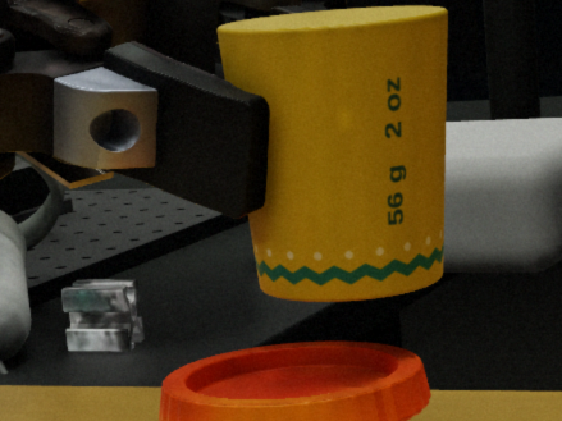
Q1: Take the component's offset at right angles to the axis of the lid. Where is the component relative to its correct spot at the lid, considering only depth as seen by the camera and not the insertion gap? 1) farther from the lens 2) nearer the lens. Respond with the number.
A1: 1
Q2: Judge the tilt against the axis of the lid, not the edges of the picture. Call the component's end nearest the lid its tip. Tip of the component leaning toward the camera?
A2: No
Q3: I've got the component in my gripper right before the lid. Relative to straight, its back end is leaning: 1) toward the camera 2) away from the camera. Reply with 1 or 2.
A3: 1
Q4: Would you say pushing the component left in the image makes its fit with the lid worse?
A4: No
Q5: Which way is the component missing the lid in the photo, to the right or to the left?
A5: It's missing it to the right.
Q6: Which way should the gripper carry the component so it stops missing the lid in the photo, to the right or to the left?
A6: It should carry it to the left.
